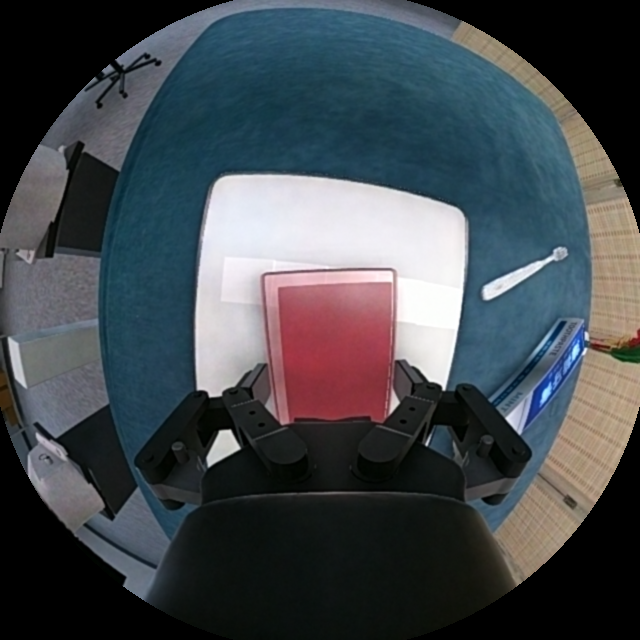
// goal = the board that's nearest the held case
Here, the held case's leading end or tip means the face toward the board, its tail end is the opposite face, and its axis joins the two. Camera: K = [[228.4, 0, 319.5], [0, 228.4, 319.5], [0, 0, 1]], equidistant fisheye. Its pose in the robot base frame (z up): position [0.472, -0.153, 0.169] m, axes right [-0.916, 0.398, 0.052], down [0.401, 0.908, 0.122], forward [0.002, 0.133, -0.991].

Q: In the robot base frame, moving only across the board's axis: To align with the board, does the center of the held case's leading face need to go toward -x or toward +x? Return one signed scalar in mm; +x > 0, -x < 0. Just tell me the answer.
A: 0
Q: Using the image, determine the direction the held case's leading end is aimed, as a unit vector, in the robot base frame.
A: [-0.10, -0.02, -0.99]
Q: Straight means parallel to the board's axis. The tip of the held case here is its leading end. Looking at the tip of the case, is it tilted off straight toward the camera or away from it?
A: Toward
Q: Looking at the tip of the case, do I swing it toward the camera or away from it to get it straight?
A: Away
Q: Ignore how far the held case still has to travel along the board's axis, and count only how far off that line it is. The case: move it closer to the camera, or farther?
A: Farther
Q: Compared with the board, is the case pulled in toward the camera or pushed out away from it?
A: Pulled in
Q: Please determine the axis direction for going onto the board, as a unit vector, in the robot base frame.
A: [0.00, 0.00, -1.00]
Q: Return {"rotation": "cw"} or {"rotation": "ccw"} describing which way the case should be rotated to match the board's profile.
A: {"rotation": "cw"}
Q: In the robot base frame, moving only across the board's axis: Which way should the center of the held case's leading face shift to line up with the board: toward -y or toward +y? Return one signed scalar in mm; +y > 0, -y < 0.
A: 1
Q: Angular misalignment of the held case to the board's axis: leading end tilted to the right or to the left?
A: Right
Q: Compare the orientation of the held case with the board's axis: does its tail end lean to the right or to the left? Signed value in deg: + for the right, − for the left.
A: -6
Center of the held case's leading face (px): (331, 372)
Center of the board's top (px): (330, 366)
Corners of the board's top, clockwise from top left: (212, 170), (468, 208), (411, 490), (207, 481)
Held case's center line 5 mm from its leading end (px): (331, 375)
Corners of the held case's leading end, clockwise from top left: (261, 272), (395, 267), (385, 444), (281, 447)
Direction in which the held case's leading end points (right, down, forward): [0.03, -0.18, 0.98]
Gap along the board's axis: 17 mm
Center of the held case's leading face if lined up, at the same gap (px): (332, 374)
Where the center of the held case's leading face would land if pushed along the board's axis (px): (329, 364)
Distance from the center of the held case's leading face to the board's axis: 1 mm
